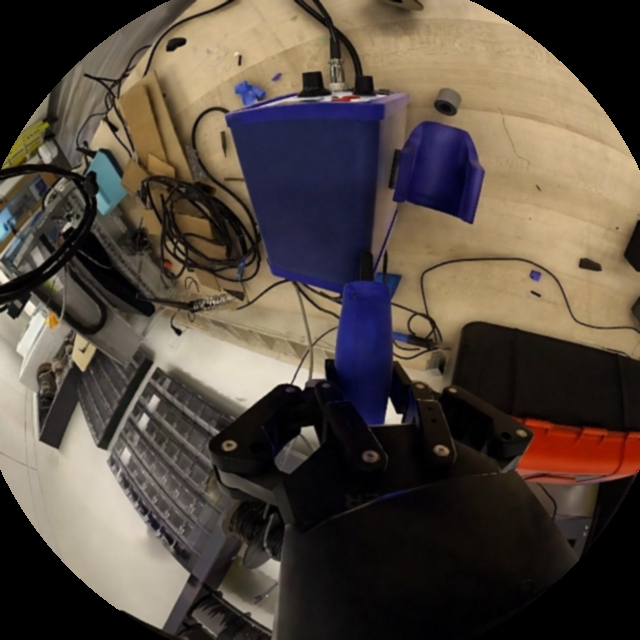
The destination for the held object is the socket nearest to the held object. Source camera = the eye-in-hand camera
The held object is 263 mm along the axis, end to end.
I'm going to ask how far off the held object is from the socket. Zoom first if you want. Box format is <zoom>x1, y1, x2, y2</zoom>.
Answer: <zoom>240, 0, 560, 320</zoom>
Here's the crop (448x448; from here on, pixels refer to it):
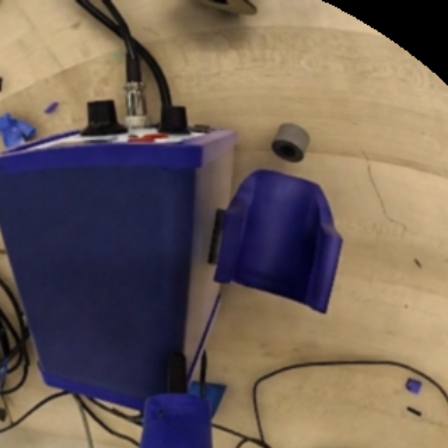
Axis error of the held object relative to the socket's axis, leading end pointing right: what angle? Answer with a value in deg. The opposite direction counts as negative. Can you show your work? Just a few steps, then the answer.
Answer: Leading end at [177, 353]
30 mm back along its center line: [176, 414]
If it were straight, that would be at [151, 408]
The difference has a component of 25.2 px right
At about 2.09 px/mm, that's 25.2 / 2.09 = 12.1 mm
Its tail end leans asin(12.1 / 30) = 24° that way, so its leading end points left
Answer: -24
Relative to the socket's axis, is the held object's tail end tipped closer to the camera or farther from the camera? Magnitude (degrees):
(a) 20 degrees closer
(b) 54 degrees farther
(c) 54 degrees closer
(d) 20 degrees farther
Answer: a
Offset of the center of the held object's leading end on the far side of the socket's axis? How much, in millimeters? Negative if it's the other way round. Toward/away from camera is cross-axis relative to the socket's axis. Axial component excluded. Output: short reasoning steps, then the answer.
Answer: Leading end at [177, 353], socket at [287, 151]
Gap along the axis ≈ 133.1 mm
Pushed straight in, it lands at [272, 150]
Its miss has a component of 5.7 px farther from the camera
Scale that way ≈ 1.03 px/mm
Offset = 5.7 / 1.03 = 5.5 mm
Answer: 5.5
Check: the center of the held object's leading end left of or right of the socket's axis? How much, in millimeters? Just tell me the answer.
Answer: left, 7.6 mm
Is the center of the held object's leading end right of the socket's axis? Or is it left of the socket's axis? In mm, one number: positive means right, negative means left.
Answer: -7.6
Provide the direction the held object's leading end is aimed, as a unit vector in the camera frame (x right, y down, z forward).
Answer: [0.06, -0.99, 0.08]
